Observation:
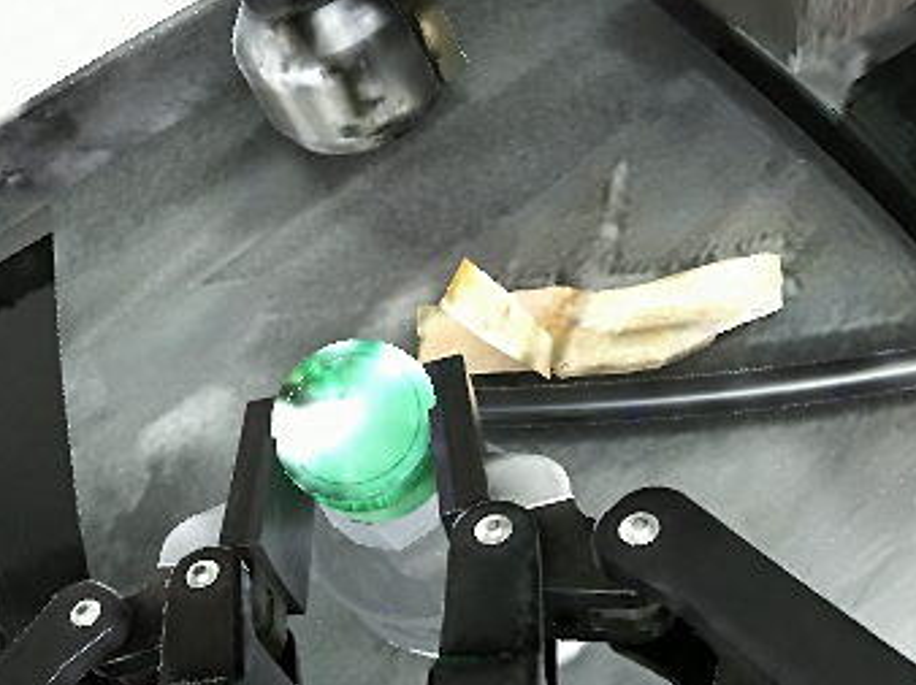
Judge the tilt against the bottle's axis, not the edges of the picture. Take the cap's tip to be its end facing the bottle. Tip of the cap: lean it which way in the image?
Right

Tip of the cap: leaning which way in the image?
Left

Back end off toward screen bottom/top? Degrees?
Toward screen bottom, 7°

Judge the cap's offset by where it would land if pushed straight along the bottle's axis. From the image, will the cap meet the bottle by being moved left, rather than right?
Yes

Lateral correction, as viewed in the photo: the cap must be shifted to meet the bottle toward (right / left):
Left

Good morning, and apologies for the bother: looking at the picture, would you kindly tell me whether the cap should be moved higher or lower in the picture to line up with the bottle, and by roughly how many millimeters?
Lower, by 3 mm
